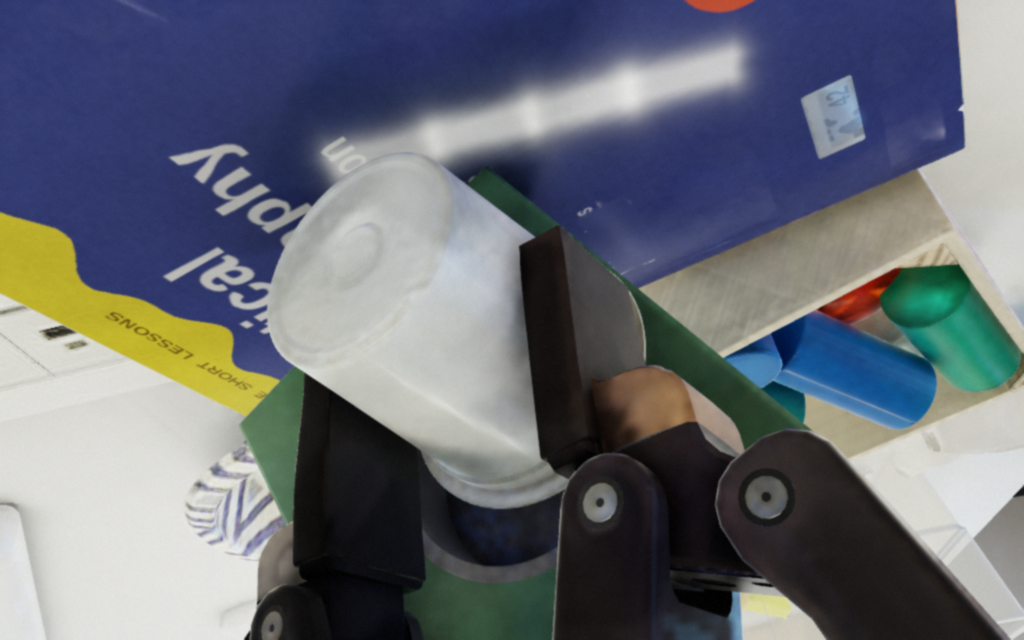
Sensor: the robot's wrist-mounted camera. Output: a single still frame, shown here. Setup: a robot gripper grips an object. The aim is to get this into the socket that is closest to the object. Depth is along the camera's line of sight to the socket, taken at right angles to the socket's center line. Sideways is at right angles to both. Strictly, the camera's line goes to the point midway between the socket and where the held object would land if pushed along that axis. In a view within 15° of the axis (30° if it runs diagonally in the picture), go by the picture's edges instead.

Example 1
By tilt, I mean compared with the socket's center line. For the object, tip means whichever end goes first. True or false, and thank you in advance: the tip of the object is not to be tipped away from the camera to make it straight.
False

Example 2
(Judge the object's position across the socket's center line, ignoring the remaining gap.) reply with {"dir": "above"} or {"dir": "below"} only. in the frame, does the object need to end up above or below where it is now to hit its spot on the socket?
{"dir": "below"}

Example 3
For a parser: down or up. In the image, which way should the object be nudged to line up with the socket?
down

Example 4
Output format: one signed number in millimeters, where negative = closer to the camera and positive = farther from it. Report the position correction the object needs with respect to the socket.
4.5
